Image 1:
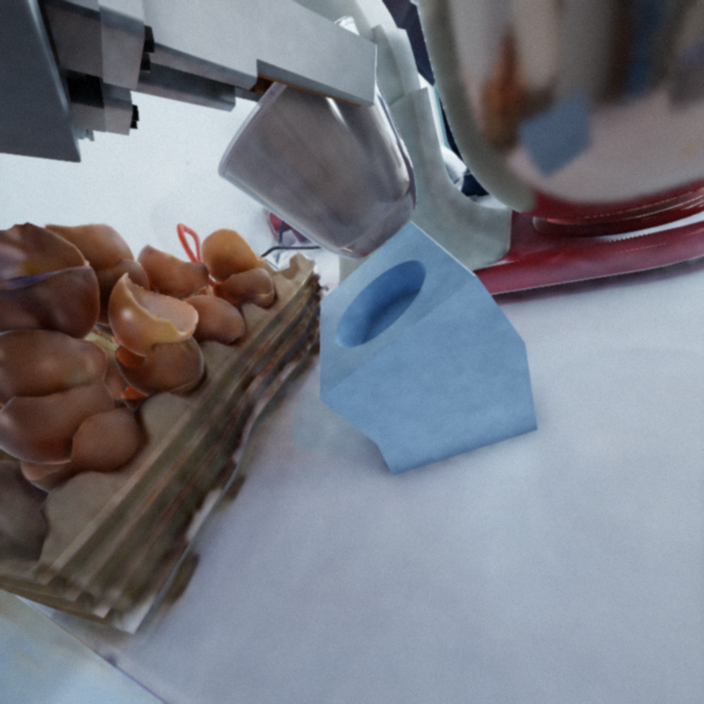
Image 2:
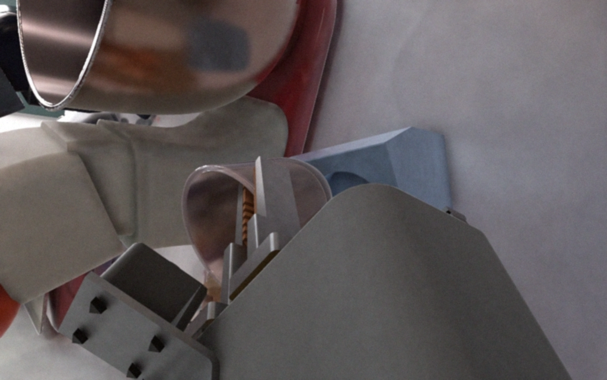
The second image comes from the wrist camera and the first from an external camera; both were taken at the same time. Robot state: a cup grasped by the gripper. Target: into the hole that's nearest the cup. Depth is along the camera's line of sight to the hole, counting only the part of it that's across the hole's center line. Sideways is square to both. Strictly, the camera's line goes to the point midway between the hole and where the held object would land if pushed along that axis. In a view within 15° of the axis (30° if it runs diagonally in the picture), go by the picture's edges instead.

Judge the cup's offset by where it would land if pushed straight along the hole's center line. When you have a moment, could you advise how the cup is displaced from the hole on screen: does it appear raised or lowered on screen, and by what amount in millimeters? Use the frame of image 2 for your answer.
Raised, 25 mm
